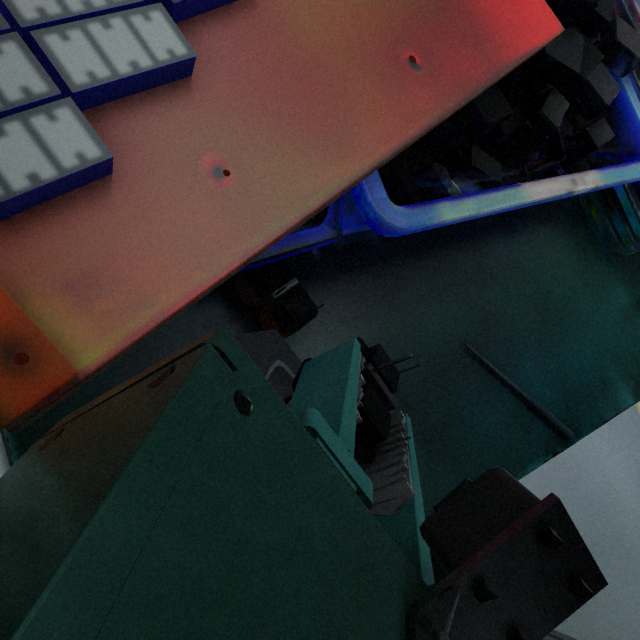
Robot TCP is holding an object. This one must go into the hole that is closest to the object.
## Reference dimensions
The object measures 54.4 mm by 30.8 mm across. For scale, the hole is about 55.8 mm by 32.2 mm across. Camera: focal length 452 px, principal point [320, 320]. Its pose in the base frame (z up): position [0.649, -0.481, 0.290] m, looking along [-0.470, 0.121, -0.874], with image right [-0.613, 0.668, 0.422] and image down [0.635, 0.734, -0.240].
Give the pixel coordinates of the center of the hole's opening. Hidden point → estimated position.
[280, 420]
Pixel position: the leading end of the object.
[307, 414]
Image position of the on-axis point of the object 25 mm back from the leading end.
[355, 397]
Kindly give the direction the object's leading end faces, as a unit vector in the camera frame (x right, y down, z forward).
[-0.79, 0.38, 0.48]
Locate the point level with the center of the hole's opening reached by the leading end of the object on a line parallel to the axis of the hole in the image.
[277, 425]
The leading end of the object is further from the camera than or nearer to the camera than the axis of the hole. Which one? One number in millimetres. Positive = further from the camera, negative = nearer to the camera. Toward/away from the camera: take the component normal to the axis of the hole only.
-3.1
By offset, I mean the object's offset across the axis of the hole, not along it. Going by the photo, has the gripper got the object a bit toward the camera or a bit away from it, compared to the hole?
A bit toward the camera, 3.1 mm.
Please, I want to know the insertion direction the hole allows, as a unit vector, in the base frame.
[0.52, -0.20, -0.83]
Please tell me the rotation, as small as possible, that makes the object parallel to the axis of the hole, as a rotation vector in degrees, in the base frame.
[0, -1, 0]
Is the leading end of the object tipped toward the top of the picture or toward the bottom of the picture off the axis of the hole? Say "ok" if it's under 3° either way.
ok
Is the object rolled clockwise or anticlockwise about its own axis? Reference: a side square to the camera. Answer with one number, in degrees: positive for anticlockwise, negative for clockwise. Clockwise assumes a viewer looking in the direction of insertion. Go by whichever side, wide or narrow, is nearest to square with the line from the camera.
32
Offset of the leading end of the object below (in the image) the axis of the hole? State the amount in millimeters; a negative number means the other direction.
1.8
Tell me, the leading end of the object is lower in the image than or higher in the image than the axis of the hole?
lower
